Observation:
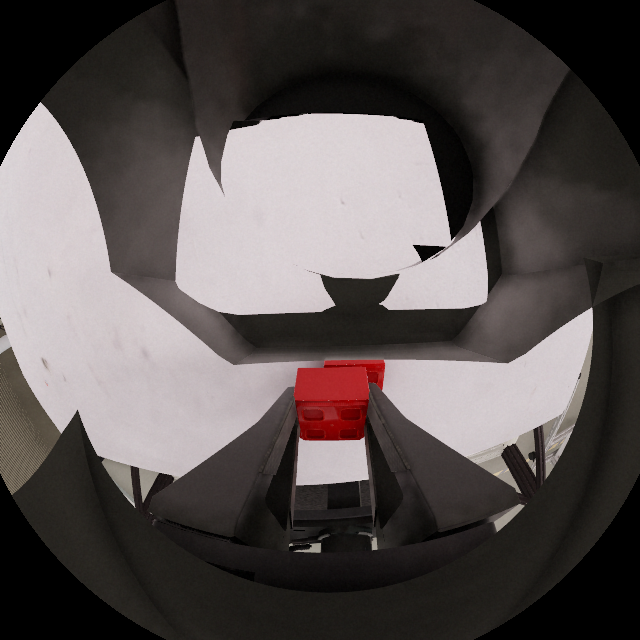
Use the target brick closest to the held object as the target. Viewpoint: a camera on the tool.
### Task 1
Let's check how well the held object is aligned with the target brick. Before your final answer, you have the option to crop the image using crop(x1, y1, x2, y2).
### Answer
crop(210, 310, 400, 500)
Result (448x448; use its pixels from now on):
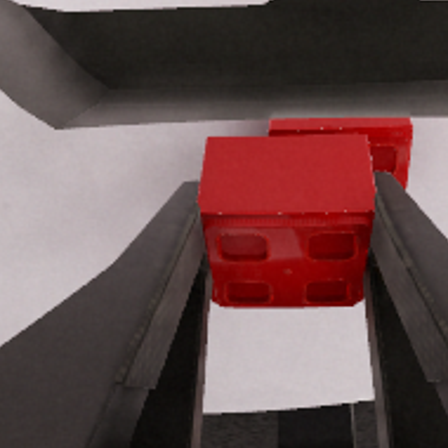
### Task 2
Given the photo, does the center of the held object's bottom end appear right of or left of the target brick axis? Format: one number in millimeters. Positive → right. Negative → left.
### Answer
-11.3
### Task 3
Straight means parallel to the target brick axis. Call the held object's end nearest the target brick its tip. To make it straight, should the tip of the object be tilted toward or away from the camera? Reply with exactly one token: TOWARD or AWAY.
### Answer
AWAY
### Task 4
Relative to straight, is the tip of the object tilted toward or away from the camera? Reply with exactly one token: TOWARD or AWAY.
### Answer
TOWARD
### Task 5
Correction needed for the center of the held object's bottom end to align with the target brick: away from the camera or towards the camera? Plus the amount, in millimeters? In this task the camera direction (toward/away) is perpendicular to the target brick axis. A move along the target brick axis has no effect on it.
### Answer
Away, 6.1 mm
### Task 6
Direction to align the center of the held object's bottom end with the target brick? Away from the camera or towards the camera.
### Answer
Away
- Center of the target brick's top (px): (340, 191)
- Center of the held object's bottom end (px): (287, 188)
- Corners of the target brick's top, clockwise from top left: (274, 139), (409, 135), (397, 234), (277, 239)
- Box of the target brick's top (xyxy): [274, 135, 409, 239]
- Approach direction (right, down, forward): [0.04, -0.37, 0.93]
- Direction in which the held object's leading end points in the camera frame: [0.03, -0.53, 0.84]
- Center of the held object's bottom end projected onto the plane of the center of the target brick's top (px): (287, 173)
